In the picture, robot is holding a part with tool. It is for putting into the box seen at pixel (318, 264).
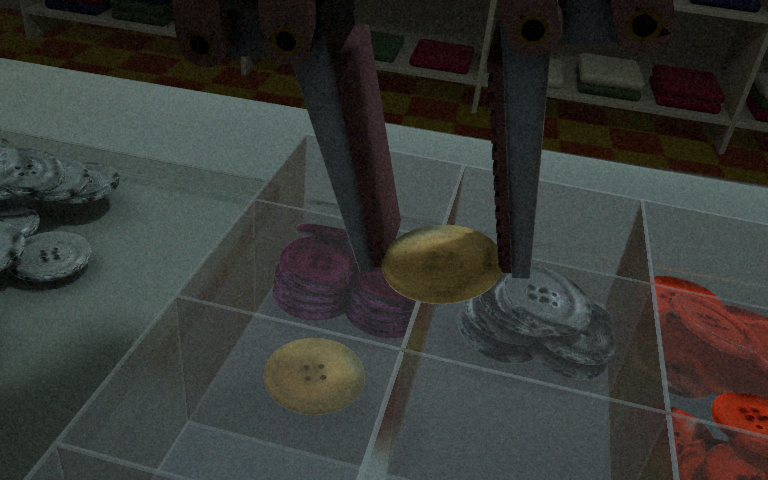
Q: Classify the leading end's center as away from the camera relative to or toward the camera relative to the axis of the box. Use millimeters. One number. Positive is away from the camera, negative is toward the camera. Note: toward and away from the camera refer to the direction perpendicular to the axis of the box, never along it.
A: -5.7
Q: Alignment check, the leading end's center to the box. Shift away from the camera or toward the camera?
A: away
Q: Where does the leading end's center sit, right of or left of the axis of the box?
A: right
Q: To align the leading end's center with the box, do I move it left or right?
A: left
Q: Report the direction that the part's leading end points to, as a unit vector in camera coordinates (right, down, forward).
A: [0.08, 0.81, 0.58]
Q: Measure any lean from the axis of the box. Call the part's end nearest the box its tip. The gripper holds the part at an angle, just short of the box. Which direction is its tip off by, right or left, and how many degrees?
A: Right, 10 degrees
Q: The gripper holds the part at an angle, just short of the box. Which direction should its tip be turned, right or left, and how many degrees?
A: Left, 10 degrees
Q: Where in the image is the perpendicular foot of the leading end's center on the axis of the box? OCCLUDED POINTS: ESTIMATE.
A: x=319, y=240
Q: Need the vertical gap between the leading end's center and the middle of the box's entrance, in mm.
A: 7.6 mm
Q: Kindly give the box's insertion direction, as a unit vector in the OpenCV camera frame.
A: [-0.09, 0.82, 0.56]
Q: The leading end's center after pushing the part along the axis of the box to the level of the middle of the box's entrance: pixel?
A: x=437, y=291
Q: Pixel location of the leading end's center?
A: x=442, y=267
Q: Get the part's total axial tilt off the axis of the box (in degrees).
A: 10 degrees
